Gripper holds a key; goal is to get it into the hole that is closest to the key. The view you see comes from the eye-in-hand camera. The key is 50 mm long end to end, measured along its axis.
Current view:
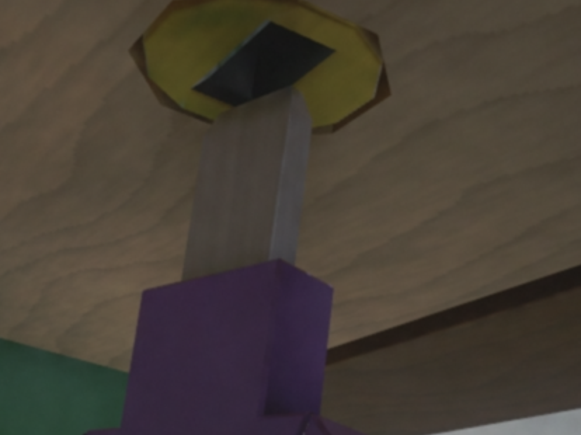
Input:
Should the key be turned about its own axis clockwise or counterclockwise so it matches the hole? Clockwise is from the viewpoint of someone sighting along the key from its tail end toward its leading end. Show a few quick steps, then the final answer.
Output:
Across its leading end, its midline runs from (249, 94) to (270, 108)
Matched to the hole, that would run from (247, 95) to (273, 106)
So it's rolled about 16° clockwise
Answer: counterclockwise
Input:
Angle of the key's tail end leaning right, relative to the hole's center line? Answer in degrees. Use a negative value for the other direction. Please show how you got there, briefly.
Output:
Leading end at (260, 101)
20 mm back along its center line: (225, 350)
If it were straight, that would be at (222, 350)
The difference has a component of 3.5 px right
At about 14.0 px/mm, that's 3.5 / 14.0 = 0.2 mm
Its tail end leans asin(0.2 / 20) = 1° that way, so its leading end points left
Answer: 1
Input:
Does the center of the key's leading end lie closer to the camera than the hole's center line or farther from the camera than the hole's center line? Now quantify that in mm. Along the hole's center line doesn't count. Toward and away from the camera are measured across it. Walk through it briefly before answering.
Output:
Leading end at (260, 101), hole at (259, 70)
Gap along the axis ≈ 2.5 mm
Pushed straight in, it lands at (264, 72)
Its miss has a component of 1.3 px farther from the camera
Scale that way ≈ 7.06 px/mm
Offset = 1.3 / 7.06 = 0.2 mm
Answer: 0.2 mm farther
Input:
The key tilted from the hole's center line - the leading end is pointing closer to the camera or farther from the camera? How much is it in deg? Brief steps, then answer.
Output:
If it were straight, the key would be seen about 60° from end-on
It's seen about 60° from end-on
Its tail end leans 60 - 60 = 0°
Answer: 0 degrees
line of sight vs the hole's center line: 59 degrees
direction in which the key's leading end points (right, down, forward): [0.15, -0.96, 0.25]
